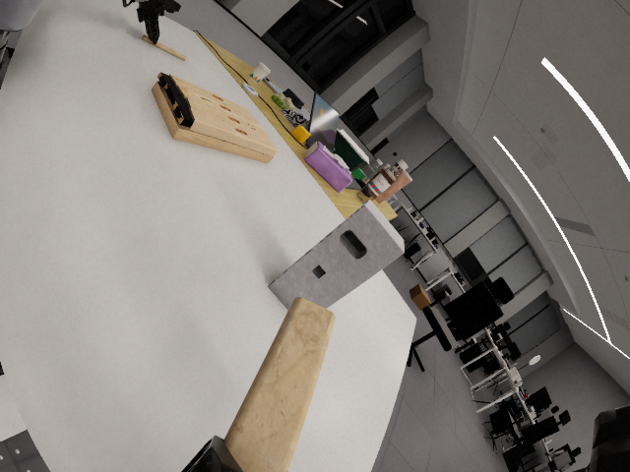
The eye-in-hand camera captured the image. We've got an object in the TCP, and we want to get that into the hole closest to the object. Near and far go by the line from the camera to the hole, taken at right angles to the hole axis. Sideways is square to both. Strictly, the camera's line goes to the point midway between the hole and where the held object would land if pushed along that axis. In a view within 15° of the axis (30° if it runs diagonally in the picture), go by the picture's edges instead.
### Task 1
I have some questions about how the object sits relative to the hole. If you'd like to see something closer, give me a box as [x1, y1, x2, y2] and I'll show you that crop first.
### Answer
[170, 170, 460, 460]
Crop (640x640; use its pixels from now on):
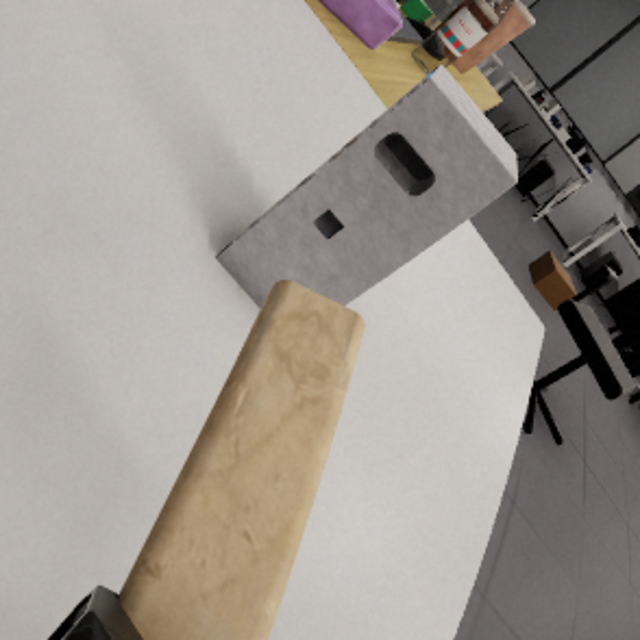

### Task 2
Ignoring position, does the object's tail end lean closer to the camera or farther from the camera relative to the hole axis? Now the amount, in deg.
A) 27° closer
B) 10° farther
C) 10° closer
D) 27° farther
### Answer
B

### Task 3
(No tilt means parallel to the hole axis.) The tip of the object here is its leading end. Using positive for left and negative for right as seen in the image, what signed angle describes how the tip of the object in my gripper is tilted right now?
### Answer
7°

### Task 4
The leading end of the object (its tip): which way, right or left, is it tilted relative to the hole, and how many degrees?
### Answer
Left, 7°

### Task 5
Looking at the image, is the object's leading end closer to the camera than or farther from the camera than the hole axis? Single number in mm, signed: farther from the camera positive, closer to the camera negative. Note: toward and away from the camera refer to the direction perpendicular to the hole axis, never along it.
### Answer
-0.2

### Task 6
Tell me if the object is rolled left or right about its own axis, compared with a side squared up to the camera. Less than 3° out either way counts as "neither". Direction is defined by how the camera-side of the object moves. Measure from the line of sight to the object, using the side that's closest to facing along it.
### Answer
Right

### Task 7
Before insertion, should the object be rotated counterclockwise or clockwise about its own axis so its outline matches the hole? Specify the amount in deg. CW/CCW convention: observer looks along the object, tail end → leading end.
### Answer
Clockwise, 21°

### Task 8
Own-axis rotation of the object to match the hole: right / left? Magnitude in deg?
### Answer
Right, 21°

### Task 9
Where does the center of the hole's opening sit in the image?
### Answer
(404, 164)

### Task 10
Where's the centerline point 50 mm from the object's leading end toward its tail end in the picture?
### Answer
(251, 478)

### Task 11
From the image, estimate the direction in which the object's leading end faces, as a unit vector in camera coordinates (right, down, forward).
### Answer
[0.24, -0.44, 0.86]

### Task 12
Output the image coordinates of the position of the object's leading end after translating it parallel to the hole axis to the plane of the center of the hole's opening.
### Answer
(403, 164)
